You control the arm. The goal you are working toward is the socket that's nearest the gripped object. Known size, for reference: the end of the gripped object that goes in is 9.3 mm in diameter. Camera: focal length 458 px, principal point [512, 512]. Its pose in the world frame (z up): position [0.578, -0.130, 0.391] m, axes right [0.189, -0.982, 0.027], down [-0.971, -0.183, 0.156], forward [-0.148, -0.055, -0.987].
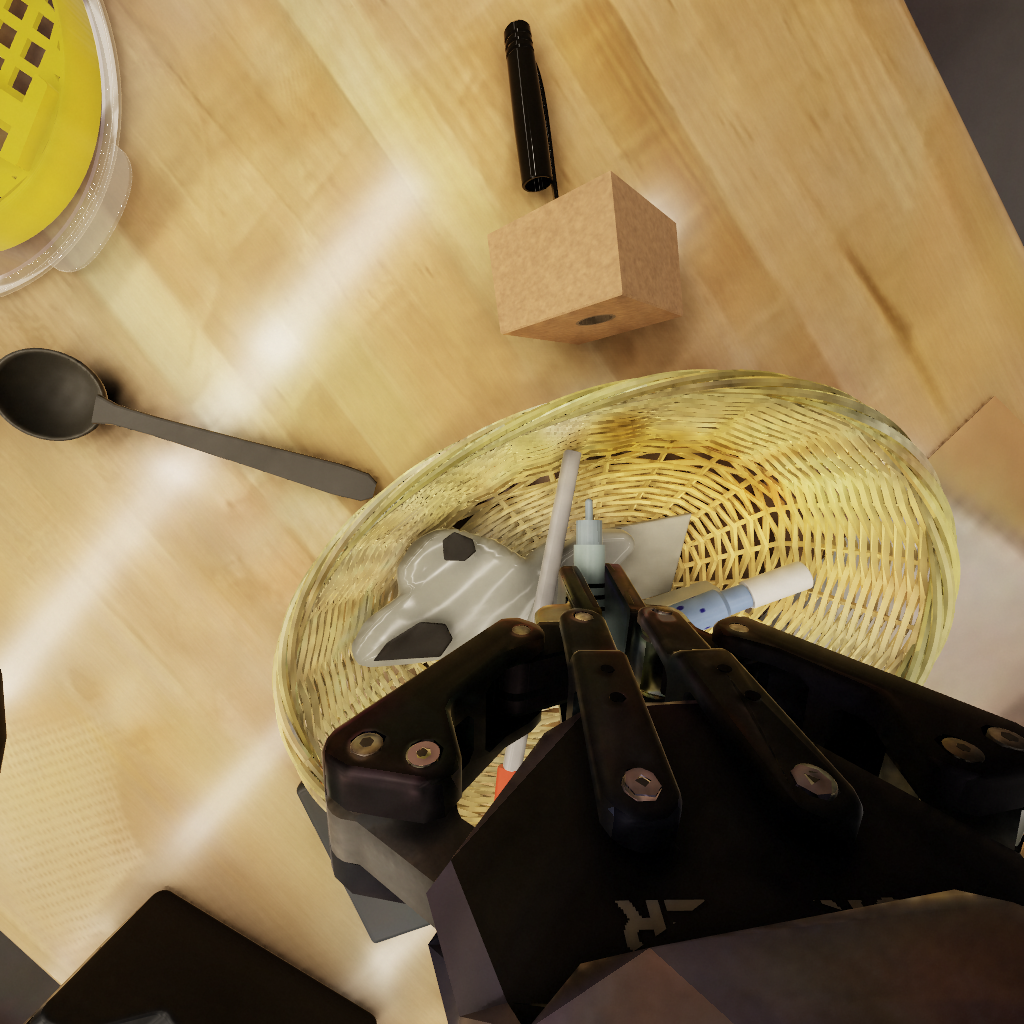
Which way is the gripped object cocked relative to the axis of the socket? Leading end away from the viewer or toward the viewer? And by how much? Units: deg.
away, 15 degrees
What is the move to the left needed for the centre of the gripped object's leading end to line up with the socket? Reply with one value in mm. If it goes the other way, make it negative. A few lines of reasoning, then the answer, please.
Leading end at [588, 498], socket at [595, 320]
Gap along the axis ≈ 61.0 mm
Pushed straight in, it lands at [568, 323]
Its miss has a component of 27.3 px to the left
Scale that way ≈ 2.98 px/mm
Offset = 27.3 / 2.98 = 9.2 mm
Answer: -9.2
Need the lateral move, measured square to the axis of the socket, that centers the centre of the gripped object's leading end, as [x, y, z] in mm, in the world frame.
[3.2, -9.2, -1.5]
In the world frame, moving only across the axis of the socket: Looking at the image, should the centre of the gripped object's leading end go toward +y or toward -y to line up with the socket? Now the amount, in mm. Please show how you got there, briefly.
Move to the right ≈ 9.2 mm, along [0.32, -0.93, 0.20]
Move away from the viewer ≈ 3.4 mm, along [0.07, -0.19, -0.98]
y: 9.2 × -0.93 + 3.4 × -0.19 = -9.2 mm
Answer: -y, 9.2 mm
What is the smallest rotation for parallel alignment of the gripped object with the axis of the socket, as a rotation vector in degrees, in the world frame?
[4, -13, 8]
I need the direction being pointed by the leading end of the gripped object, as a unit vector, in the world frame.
[0.96, 0.18, -0.23]
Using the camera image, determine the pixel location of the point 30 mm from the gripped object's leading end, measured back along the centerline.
[589, 582]
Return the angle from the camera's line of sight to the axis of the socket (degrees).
78 degrees
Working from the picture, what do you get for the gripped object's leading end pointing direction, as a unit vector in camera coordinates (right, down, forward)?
[0.00, -1.00, 0.08]
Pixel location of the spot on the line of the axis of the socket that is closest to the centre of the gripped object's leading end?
[614, 494]
